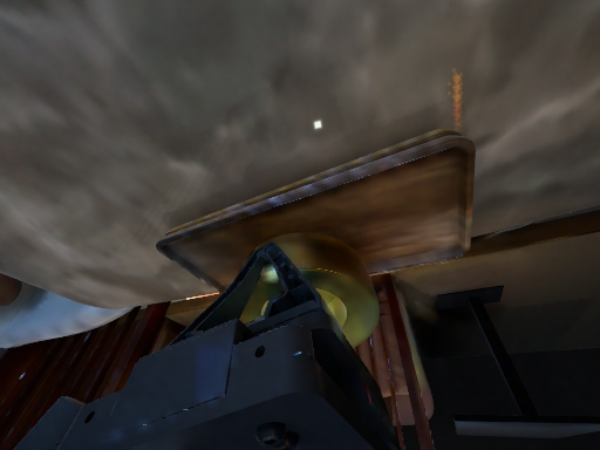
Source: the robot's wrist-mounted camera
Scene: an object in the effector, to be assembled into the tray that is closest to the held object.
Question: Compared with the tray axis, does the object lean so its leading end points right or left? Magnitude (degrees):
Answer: left, 3°
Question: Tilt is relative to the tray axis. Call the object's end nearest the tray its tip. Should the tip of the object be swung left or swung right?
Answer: It should be swung right.
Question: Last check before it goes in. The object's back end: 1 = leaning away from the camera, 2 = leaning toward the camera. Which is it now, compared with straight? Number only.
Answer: 2
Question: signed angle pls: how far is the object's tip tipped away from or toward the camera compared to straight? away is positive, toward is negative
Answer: +13°
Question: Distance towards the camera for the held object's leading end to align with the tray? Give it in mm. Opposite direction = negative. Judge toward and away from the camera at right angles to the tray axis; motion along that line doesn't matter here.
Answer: 4.5
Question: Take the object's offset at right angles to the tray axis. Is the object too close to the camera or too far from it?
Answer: Too far
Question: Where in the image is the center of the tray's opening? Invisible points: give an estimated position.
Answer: (305, 250)
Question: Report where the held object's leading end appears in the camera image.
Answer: (303, 283)
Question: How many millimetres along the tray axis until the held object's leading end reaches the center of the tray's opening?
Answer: 28.8 mm
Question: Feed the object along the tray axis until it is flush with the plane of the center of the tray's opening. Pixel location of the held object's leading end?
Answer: (304, 253)
